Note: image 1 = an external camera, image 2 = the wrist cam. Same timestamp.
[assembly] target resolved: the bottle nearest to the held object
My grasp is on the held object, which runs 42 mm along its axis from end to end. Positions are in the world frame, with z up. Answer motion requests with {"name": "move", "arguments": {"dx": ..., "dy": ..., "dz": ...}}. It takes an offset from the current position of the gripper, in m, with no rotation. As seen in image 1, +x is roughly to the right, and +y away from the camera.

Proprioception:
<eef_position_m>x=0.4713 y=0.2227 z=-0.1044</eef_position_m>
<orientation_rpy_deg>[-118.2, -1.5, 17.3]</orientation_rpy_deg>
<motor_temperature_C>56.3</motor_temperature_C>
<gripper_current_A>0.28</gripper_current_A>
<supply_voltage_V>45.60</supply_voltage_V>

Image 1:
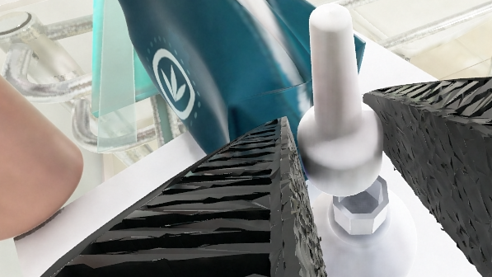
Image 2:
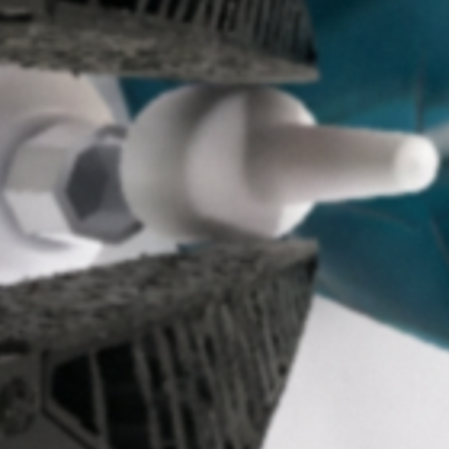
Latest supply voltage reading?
45.60 V

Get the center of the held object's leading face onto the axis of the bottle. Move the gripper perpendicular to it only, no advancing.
{"name": "move", "arguments": {"dx": 0.0042, "dy": -0.0059, "dz": 0.0000}}
